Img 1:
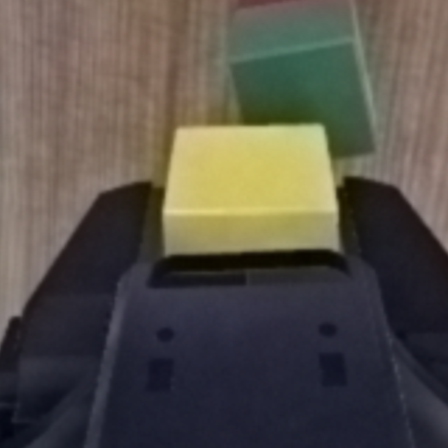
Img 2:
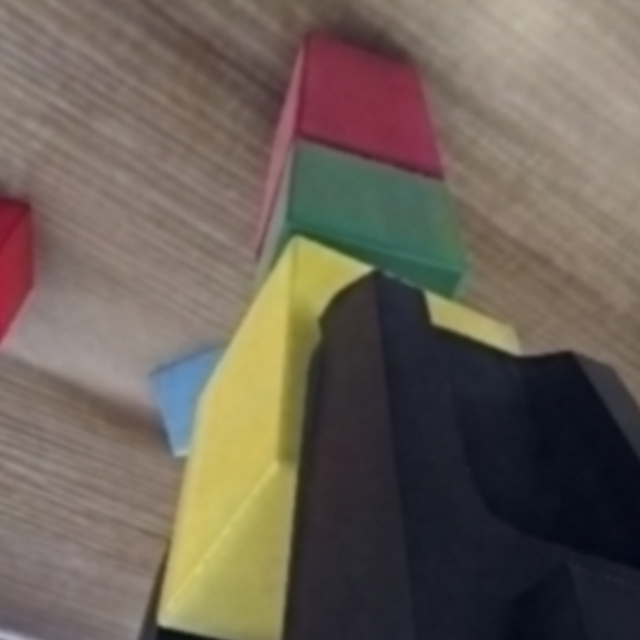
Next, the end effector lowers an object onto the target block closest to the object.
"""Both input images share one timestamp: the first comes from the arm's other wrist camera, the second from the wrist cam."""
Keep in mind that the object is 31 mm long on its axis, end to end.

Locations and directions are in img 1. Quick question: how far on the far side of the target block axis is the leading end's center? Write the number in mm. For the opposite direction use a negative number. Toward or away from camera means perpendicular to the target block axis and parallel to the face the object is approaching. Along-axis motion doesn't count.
6.7
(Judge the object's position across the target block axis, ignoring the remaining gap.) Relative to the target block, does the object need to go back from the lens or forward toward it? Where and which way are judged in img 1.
Forward toward the lens, 6.7 mm.
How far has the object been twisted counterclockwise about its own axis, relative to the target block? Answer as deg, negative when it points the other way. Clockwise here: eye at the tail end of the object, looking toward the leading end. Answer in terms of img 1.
-11
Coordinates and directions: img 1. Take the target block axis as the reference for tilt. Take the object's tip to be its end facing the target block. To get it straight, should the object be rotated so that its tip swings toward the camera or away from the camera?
Toward the camera
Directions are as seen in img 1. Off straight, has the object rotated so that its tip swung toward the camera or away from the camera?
Away from the camera
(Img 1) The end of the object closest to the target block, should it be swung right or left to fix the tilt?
It should be swung right.
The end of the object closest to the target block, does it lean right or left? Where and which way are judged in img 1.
It leans left.
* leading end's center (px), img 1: (251, 191)
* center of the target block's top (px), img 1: (302, 108)
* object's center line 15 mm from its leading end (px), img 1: (252, 235)
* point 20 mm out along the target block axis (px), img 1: (302, 155)
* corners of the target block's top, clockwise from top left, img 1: (223, 59), (356, 35), (381, 156), (251, 177)
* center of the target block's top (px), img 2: (351, 322)
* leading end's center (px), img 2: (350, 363)
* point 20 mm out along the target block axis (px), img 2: (353, 410)
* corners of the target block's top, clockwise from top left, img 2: (284, 218), (473, 269), (405, 406), (240, 369)
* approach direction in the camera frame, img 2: [-0.01, -0.63, 0.78]
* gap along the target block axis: 23.9 mm
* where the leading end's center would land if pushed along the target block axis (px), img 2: (348, 259)
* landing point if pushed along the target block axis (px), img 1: (258, 132)
